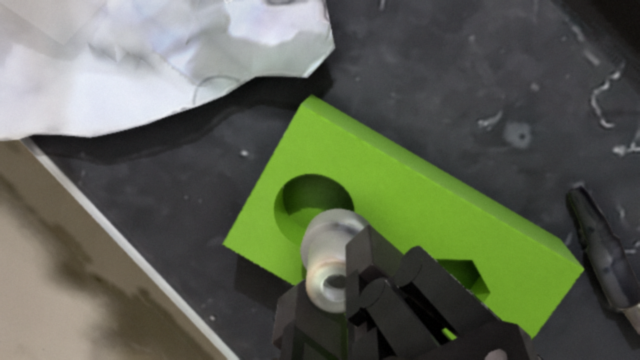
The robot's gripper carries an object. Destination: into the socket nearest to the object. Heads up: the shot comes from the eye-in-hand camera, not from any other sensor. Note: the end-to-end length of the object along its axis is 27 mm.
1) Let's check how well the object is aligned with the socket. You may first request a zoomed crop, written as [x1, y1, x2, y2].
[210, 120, 450, 360]
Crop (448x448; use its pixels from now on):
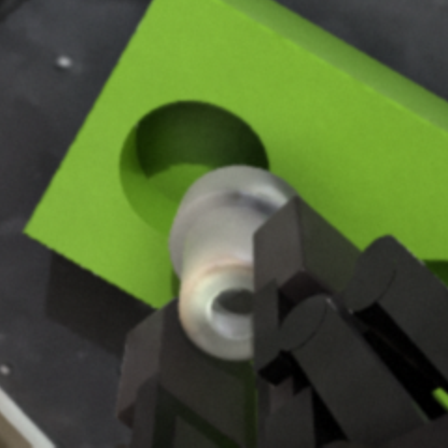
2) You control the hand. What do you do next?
Swing the object's back end 8.3° nearer to the camera, pivoting on its leading end. Move the object 9.7 mm to the left and 4.8 mm nearer to the camera. Then slide it straight in.
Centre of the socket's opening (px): [193, 172]
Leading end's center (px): [245, 226]
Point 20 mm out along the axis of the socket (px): [177, 213]
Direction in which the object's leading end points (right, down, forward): [0.17, -0.35, 0.92]
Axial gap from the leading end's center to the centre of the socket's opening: 2.8 mm
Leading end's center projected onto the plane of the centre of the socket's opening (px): [246, 220]
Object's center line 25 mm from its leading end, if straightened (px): [232, 287]
